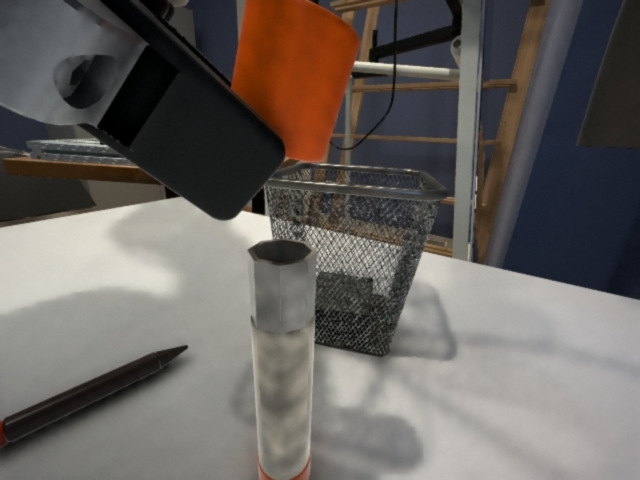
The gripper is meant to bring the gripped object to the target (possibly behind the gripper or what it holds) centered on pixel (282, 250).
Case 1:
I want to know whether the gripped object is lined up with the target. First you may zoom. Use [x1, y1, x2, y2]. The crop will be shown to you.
[120, 0, 470, 350]
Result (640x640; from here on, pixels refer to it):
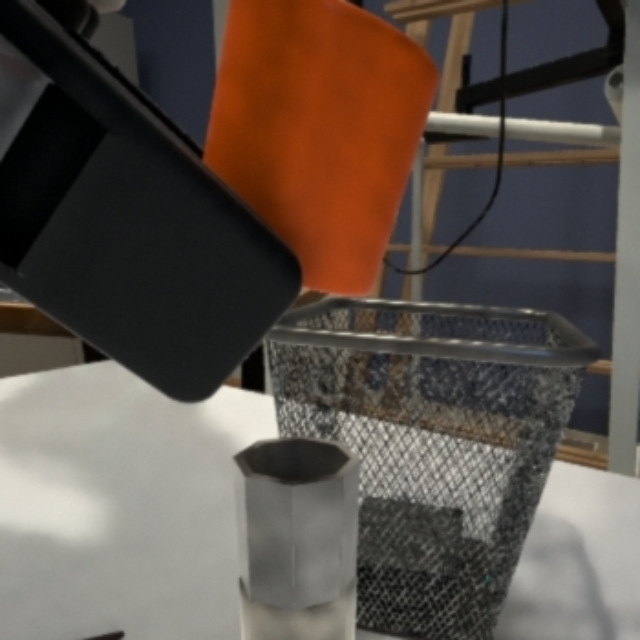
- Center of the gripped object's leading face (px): (284, 267)
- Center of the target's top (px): (297, 457)
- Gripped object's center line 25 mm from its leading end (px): (338, 49)
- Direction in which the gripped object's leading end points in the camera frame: [-0.31, 0.87, 0.39]
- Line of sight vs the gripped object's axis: 81.9°
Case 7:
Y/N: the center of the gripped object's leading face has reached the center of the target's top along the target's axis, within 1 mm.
No
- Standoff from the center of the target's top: 27 mm
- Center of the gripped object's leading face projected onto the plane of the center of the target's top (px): (286, 456)
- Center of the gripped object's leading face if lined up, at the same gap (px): (296, 268)
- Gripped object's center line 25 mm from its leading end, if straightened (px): (281, 41)
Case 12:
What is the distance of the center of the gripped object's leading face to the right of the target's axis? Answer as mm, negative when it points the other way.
-2
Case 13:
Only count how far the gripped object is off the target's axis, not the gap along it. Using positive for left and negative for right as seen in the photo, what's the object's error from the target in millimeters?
+2 mm
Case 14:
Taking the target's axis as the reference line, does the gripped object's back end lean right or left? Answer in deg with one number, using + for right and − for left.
14.8
